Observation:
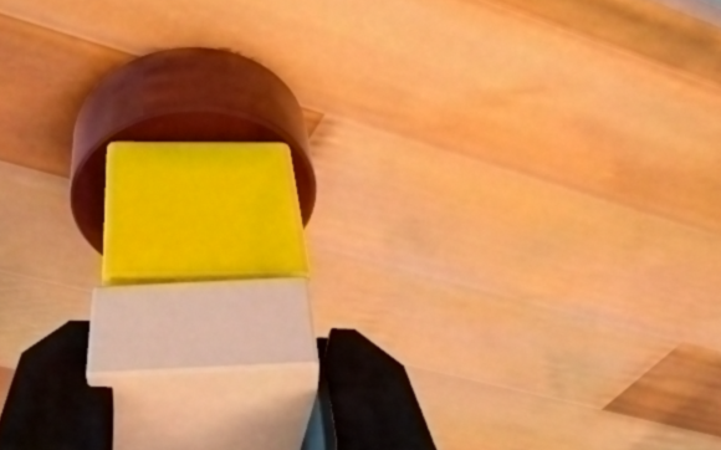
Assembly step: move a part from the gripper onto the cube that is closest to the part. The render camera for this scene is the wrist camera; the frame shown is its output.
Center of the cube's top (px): (203,342)
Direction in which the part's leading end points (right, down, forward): [-0.02, -0.70, 0.71]
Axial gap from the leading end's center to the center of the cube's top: 2 mm
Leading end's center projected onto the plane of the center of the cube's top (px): (204,334)
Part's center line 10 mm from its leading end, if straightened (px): (208,405)

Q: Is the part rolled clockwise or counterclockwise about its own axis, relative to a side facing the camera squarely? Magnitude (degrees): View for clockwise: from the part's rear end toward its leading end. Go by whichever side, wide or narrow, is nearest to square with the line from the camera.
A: 1.8° counterclockwise

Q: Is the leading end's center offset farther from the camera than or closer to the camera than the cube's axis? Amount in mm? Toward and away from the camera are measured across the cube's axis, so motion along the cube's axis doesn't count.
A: 2 mm closer

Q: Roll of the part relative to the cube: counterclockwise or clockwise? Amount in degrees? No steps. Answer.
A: 5.7° counterclockwise

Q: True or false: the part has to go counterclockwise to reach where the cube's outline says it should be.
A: False.

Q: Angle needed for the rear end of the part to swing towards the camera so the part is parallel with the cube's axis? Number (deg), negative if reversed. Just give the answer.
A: 0.8

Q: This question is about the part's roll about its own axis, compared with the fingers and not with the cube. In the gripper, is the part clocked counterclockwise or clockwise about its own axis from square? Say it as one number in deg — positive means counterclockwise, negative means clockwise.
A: 7.6

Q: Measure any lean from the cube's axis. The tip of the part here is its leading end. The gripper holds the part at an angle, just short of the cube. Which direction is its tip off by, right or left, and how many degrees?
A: Right, 1.5 degrees
